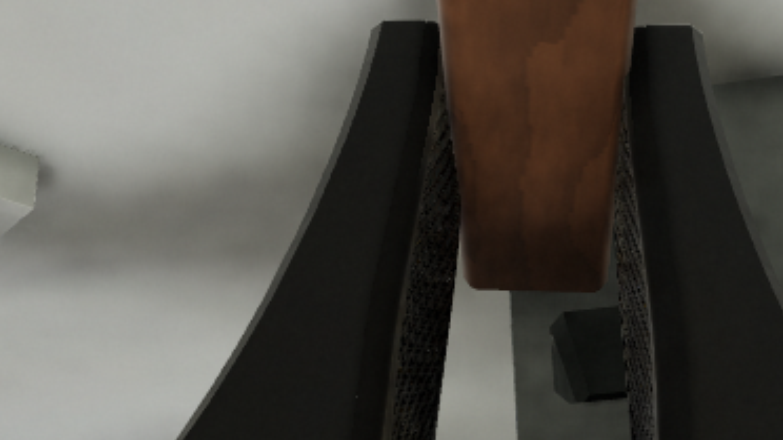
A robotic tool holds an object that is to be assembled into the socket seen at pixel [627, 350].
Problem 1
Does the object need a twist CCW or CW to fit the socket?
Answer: It needs a 5° twist CCW.
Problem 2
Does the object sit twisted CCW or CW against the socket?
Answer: It sits twisted 5° CW.
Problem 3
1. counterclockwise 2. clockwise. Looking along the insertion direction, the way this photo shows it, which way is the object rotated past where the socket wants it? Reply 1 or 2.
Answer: 2
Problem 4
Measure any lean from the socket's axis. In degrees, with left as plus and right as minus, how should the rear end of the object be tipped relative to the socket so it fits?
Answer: +8°
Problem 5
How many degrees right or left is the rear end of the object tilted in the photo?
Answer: 8° right.
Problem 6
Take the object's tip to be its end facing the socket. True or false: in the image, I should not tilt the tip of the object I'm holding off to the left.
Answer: True
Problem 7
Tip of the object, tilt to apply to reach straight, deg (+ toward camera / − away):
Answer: 3°
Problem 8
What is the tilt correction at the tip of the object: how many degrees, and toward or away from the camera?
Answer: 3° toward the camera
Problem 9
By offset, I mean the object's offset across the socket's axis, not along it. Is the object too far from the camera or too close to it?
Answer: Too far from the camera, by 10 mm.
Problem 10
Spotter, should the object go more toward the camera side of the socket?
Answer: Yes
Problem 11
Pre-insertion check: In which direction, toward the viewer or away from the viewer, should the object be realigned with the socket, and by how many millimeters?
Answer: Toward the viewer, 10 mm
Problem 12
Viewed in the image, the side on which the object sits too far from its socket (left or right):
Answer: Left
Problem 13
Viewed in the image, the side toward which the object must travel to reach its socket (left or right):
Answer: Right
